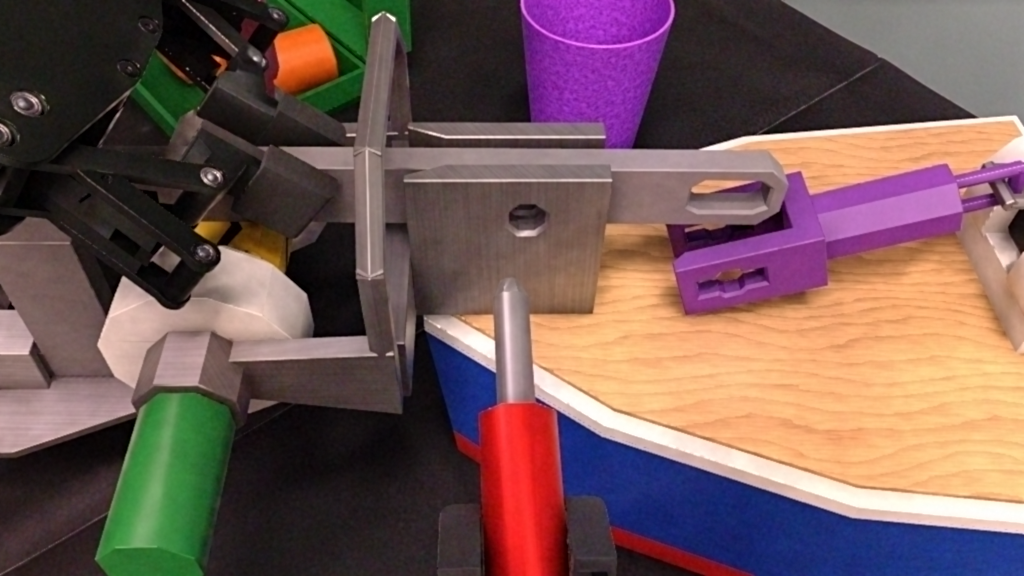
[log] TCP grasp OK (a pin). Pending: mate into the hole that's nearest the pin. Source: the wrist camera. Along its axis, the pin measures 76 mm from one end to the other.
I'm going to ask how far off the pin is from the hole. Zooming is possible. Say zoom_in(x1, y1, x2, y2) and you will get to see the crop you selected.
zoom_in(340, 130, 620, 410)
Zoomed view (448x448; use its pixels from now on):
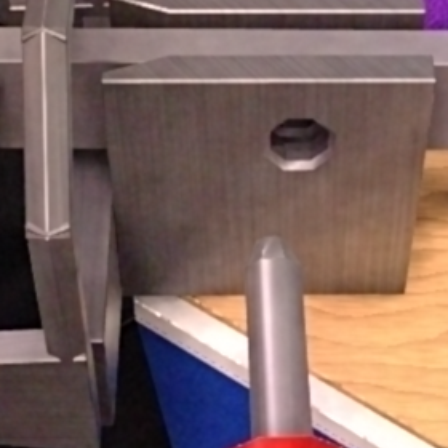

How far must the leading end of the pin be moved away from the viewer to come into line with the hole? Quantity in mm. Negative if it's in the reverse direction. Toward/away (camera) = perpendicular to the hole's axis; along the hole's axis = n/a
3.1

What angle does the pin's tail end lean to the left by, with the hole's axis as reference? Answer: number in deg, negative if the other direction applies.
-1

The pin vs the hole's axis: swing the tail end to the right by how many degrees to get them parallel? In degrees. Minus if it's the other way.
-1

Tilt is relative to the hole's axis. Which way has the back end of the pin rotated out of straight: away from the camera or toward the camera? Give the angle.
Away from the camera, 10°

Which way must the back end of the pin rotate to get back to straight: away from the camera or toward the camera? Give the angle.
Toward the camera, 10°
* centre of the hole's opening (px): [300, 144]
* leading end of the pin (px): [271, 242]
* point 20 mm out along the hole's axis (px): [304, 241]
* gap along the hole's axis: 22.7 mm
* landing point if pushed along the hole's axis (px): [268, 131]
